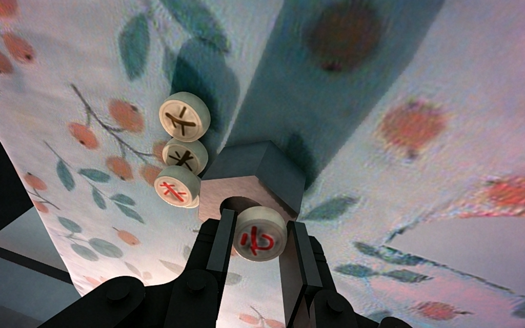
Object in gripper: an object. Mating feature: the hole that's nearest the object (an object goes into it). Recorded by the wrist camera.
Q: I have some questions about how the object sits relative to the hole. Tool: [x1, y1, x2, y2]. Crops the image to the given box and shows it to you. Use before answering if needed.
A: [190, 160, 340, 310]
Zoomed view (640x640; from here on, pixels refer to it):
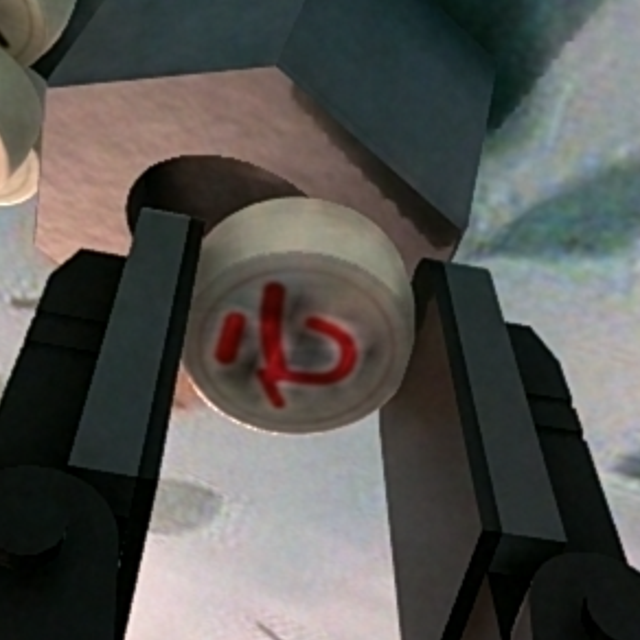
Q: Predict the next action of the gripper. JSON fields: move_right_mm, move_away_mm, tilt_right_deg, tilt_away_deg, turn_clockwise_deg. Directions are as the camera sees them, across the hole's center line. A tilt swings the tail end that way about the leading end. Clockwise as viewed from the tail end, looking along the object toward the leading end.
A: {"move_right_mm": -9.0, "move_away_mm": 2.4, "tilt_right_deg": -10, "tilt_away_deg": 16, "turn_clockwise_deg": 0}
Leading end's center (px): (297, 287)
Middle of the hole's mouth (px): (231, 238)
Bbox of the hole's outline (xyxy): [125, 155, 340, 314]
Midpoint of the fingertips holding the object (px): (296, 349)
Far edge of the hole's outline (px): (209, 303)
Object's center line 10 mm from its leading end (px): (296, 348)
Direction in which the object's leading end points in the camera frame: [0.00, -0.40, 0.92]
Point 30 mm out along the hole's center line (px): (134, 470)
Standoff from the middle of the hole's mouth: 5 mm
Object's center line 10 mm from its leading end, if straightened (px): (272, 360)
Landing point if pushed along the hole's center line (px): (308, 253)
